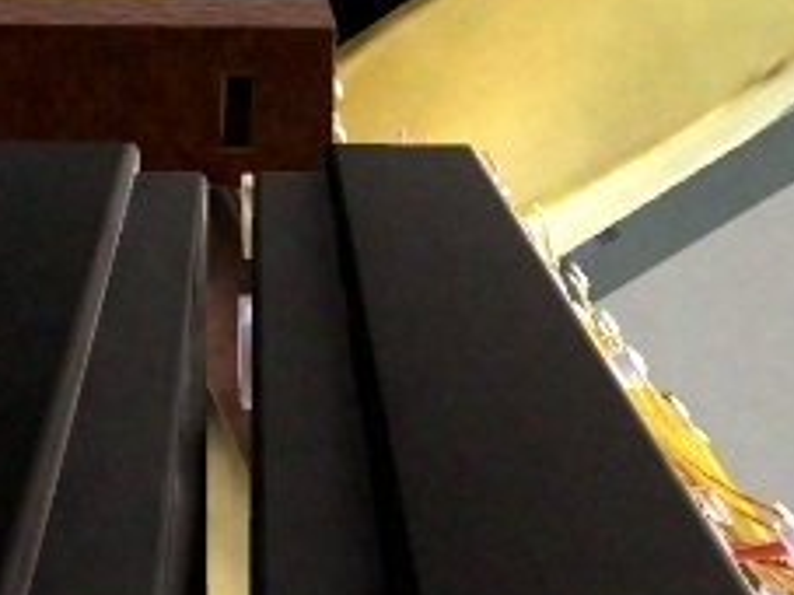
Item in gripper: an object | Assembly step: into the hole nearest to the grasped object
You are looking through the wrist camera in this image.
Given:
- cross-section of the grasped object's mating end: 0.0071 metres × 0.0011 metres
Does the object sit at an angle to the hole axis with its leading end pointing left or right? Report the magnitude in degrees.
Left, 1.1°

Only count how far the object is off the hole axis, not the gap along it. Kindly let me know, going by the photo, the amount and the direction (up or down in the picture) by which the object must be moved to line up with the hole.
Down, 1.7 mm

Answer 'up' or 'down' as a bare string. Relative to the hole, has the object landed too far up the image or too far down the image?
up

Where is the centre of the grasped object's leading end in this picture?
(247, 206)

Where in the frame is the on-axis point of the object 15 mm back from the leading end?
(249, 253)

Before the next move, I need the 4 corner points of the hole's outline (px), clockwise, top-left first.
(221, 75), (250, 76), (250, 146), (221, 146)

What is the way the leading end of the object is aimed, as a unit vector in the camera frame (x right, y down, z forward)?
[-0.02, -0.25, 0.97]

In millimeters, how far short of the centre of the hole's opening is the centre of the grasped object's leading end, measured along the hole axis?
Hard to tell when looking along the axis: roughly 41 to 61 mm. A look from the side would settle it.

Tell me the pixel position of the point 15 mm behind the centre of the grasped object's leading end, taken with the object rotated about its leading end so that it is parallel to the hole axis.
(246, 254)

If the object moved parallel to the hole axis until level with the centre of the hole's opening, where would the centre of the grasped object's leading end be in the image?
(250, 99)

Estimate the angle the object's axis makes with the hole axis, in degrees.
1.1°
